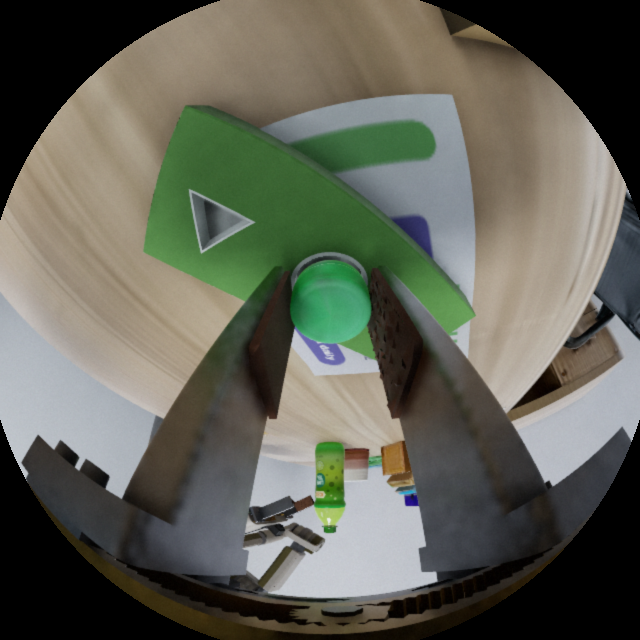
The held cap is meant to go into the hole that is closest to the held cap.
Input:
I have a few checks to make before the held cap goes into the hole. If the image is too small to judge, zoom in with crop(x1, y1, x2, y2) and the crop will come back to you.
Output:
crop(250, 230, 380, 360)
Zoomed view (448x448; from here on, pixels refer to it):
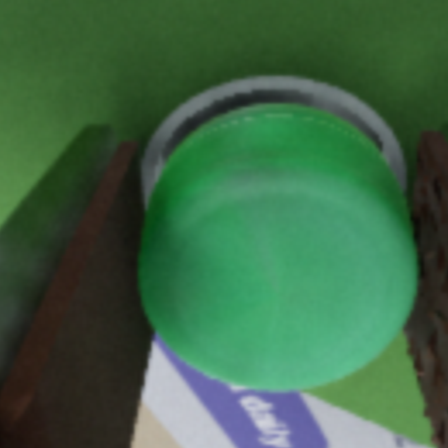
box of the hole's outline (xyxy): [154, 89, 391, 272]
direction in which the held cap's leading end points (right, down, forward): [0.02, -0.62, 0.79]
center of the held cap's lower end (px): x=276, y=216
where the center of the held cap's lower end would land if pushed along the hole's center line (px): x=274, y=165
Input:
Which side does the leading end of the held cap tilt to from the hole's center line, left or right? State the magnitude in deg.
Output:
0°
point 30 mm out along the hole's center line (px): x=278, y=376
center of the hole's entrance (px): x=273, y=189
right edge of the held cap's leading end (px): x=400, y=214
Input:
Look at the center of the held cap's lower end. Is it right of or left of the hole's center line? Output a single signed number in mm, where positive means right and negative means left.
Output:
0.3
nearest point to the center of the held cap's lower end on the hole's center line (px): x=275, y=241
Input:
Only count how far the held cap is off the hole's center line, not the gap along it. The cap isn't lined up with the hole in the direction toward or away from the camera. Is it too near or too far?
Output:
Too near
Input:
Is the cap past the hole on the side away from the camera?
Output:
No
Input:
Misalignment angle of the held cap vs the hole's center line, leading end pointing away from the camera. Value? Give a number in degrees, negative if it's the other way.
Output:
11
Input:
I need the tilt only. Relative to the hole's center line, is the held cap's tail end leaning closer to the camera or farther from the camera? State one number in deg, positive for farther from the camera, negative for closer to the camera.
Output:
-11
